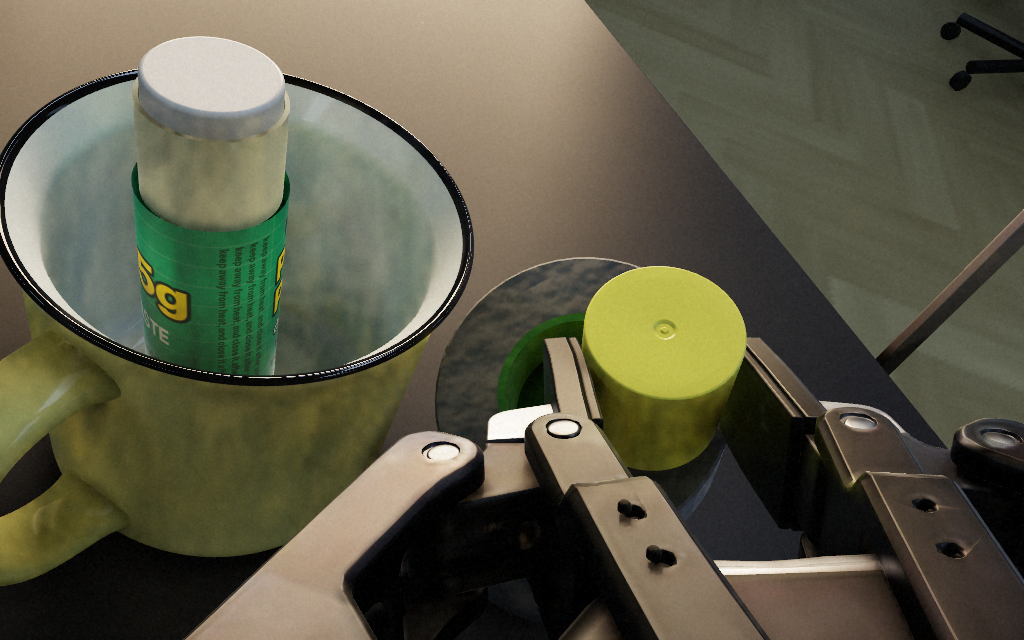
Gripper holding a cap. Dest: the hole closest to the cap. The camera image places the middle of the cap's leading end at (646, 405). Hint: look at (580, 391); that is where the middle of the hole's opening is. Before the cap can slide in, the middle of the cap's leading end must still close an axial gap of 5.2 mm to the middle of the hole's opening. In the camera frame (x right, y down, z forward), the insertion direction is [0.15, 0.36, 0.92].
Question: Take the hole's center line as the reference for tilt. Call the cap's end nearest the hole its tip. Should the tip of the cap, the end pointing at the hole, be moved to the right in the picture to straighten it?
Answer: Yes
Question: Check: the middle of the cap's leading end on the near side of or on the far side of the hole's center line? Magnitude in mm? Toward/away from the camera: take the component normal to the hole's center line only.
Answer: 6.7 mm to the near side
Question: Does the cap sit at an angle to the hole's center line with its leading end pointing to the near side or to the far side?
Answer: near side
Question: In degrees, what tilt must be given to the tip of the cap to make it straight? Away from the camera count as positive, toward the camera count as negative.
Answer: +12.2°
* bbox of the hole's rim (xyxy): [505, 320, 656, 466]
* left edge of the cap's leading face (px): (576, 409)
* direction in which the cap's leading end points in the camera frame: [0.02, 0.57, 0.82]
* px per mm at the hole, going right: 4.5
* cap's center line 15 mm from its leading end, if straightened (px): (646, 384)
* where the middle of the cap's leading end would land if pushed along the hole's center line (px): (647, 412)
